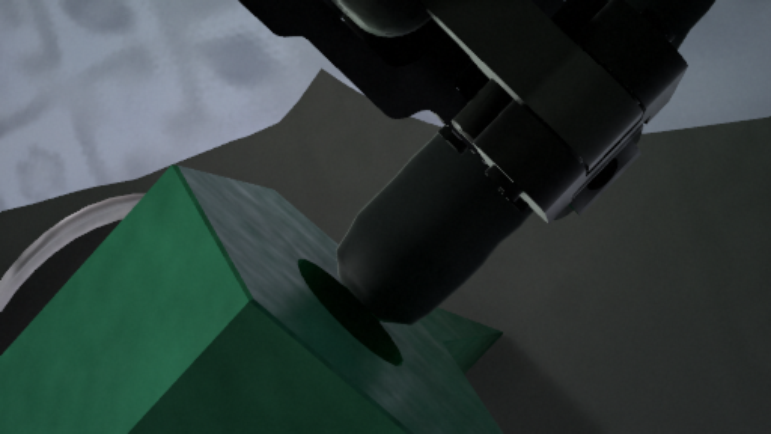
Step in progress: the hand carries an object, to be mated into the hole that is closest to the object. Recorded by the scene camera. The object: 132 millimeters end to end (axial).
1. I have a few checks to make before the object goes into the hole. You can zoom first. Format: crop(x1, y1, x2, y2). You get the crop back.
crop(250, 120, 550, 420)
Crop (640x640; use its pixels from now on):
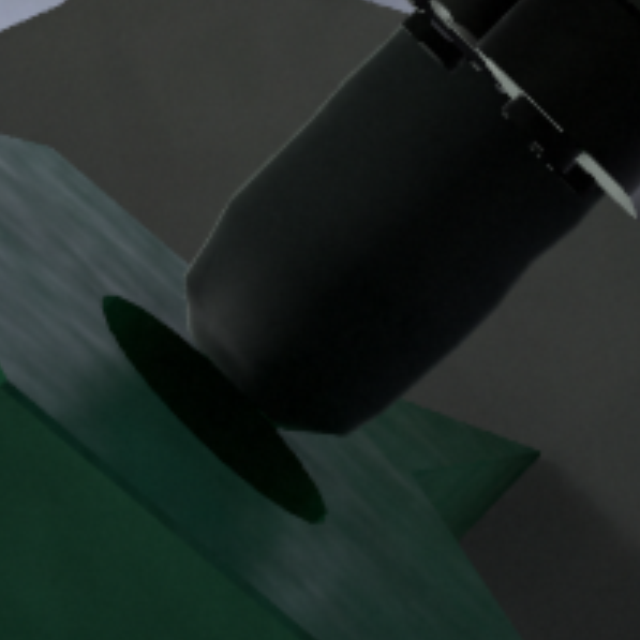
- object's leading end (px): (234, 380)
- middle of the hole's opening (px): (213, 407)
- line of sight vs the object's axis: 83.4 degrees
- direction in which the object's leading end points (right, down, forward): [-0.70, 0.71, 0.08]
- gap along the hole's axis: 1 mm
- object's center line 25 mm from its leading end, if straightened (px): (446, 154)
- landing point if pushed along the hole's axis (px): (223, 392)

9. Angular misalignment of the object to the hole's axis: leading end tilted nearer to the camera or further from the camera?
nearer

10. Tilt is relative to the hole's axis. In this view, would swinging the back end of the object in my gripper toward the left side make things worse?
No

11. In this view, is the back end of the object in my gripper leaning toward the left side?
No

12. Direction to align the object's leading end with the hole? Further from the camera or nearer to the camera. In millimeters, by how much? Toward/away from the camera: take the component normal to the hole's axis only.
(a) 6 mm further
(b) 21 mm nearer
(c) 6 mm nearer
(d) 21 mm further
c

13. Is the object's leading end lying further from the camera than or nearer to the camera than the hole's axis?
further
